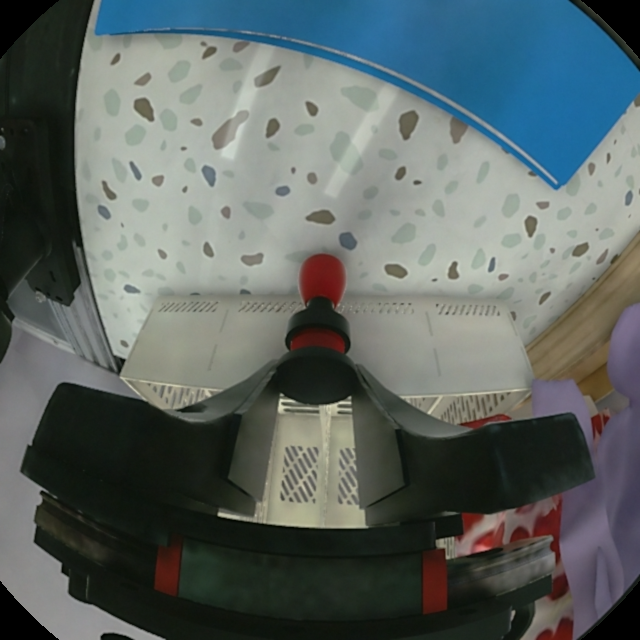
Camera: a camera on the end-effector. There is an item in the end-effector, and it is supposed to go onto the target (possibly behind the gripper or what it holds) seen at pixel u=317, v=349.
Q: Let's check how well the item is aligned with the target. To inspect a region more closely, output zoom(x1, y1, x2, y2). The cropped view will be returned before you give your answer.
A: zoom(230, 270, 420, 460)
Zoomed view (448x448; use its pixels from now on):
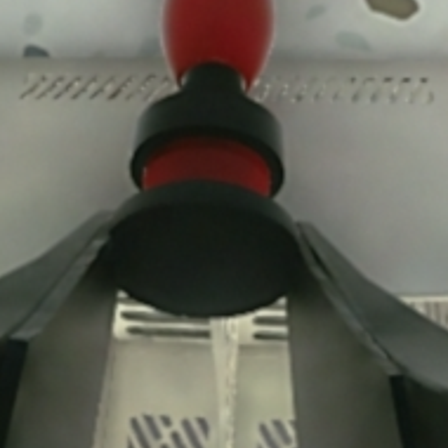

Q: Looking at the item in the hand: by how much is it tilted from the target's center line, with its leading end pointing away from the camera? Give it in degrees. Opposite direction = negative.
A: 7

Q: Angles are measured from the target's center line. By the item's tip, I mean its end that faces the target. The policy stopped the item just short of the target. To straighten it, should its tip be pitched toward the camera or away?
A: Its tip should be pitched toward the camera.

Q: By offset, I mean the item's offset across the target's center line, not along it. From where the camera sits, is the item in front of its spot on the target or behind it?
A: in front

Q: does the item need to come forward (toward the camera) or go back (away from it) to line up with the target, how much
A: back, 15 mm

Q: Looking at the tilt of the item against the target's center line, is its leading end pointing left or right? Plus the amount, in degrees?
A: 0°

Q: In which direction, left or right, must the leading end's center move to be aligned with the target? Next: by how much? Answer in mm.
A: 0 mm

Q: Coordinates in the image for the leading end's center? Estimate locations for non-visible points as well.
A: [203, 243]

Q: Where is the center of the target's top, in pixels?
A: [205, 188]

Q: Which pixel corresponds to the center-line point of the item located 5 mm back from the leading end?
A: [202, 263]

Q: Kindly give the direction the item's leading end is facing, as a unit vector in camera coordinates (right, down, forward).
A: [0.04, -0.67, 0.75]

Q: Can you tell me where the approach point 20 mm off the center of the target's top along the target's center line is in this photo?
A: [200, 259]

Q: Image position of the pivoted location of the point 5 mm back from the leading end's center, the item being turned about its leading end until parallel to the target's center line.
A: [201, 264]

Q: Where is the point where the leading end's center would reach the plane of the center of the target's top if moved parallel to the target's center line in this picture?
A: [210, 151]
